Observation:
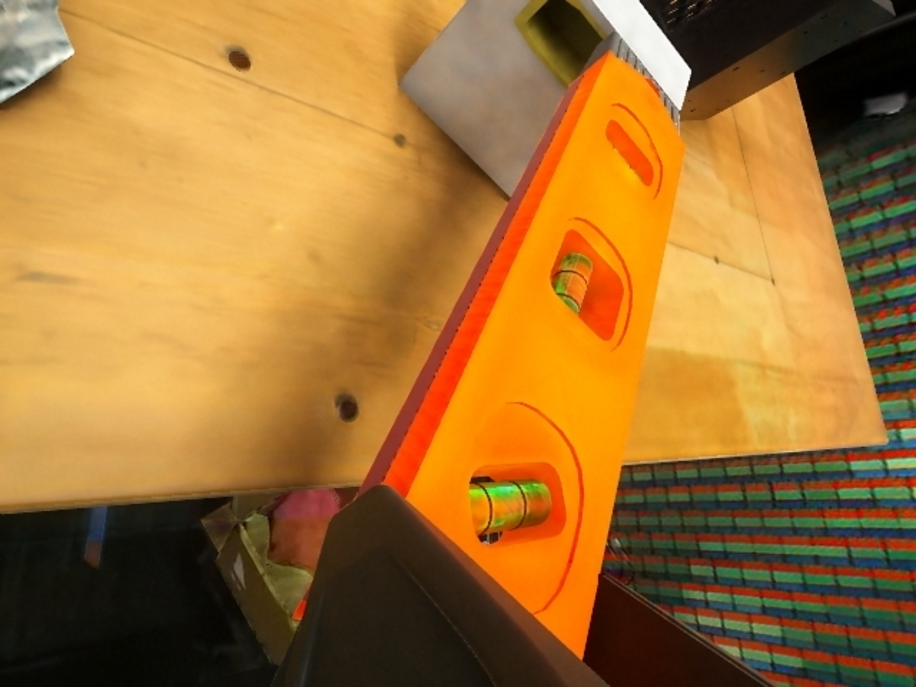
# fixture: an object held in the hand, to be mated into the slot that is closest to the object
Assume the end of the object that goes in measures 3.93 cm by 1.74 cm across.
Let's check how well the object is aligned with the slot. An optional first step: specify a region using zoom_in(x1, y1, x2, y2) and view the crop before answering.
zoom_in(350, 0, 890, 540)
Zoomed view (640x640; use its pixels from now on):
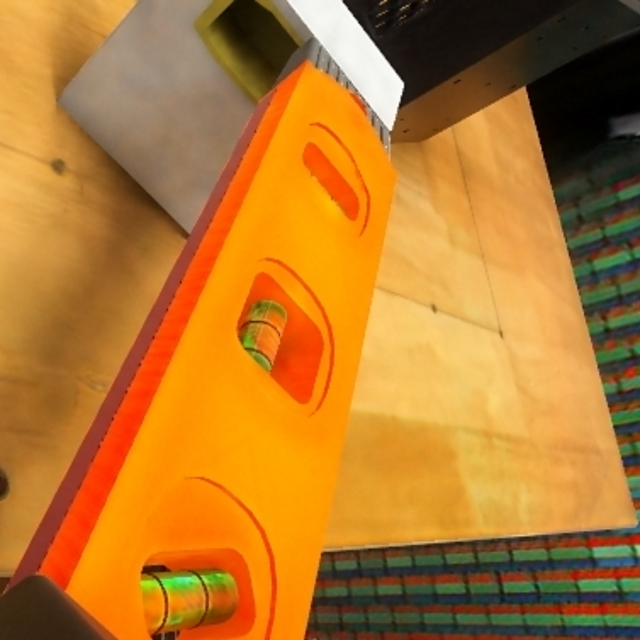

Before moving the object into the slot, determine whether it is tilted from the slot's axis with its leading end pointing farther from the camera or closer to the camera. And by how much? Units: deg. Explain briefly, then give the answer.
Leading end at (342, 94)
50 mm back along its center line: (313, 176)
If it were straight, that would be at (308, 188)
The difference has a component of 13.2 px closer to the camera
At about 3.37 px/mm, that's 13.2 / 3.37 = 3.9 mm
Its rear end leans asin(3.9 / 50) = 4° that way, so its leading end points farther from the camera
So: 4° farther

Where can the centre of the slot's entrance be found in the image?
(269, 64)

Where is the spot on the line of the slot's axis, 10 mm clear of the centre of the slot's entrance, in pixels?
(261, 80)

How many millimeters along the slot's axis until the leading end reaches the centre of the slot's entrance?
6.0 mm

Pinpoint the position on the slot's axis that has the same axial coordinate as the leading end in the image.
(264, 74)

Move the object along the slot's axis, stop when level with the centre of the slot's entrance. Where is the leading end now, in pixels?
(345, 85)
